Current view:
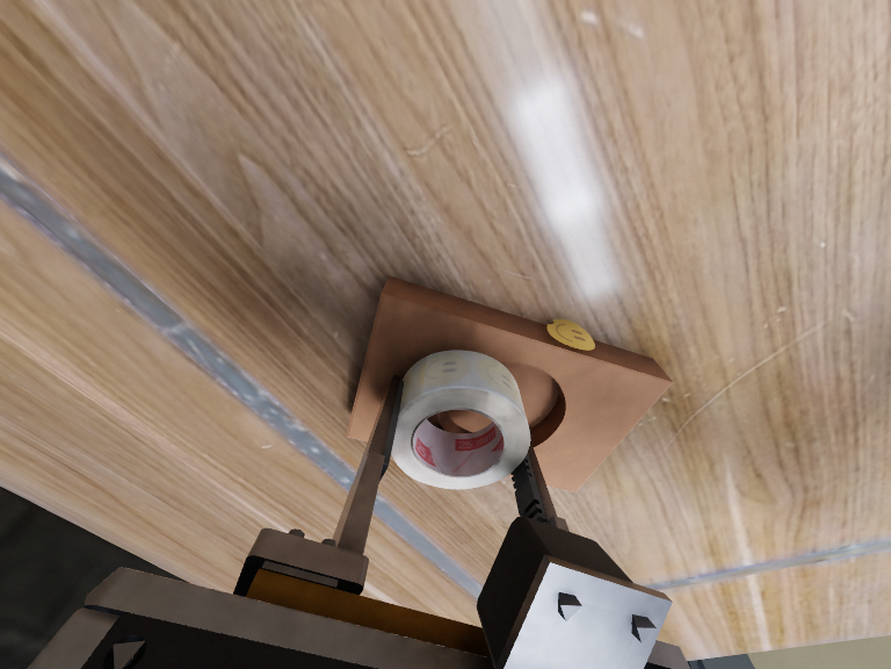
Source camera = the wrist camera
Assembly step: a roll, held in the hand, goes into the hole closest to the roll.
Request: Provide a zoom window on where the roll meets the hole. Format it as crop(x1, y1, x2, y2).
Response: crop(230, 190, 630, 590)
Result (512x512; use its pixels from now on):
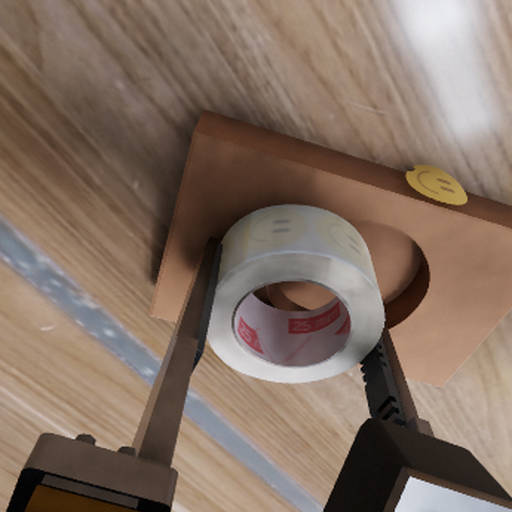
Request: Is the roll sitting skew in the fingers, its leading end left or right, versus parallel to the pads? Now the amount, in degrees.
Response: 0°
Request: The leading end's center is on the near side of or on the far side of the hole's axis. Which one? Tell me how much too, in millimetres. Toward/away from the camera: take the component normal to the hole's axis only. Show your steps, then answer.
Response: Leading end at [291, 269], hole at [346, 284]
Gap along the axis ≈ 2.2 mm
Pushed straight in, it lands at [291, 266]
Its miss has a component of 21.6 px to the near side
Scale that way ≈ 1.73 px/mm
Offset = 21.6 / 1.73 = 12.5 mm
Final answer: 12.5 mm to the near side
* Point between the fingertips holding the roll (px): [291, 283]
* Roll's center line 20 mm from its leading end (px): [290, 304]
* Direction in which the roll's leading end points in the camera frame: [0.04, -0.50, 0.86]
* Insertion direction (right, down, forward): [0.03, -0.52, 0.85]
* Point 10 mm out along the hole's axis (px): [349, 301]
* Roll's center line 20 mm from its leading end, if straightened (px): [291, 305]
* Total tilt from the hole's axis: 1°
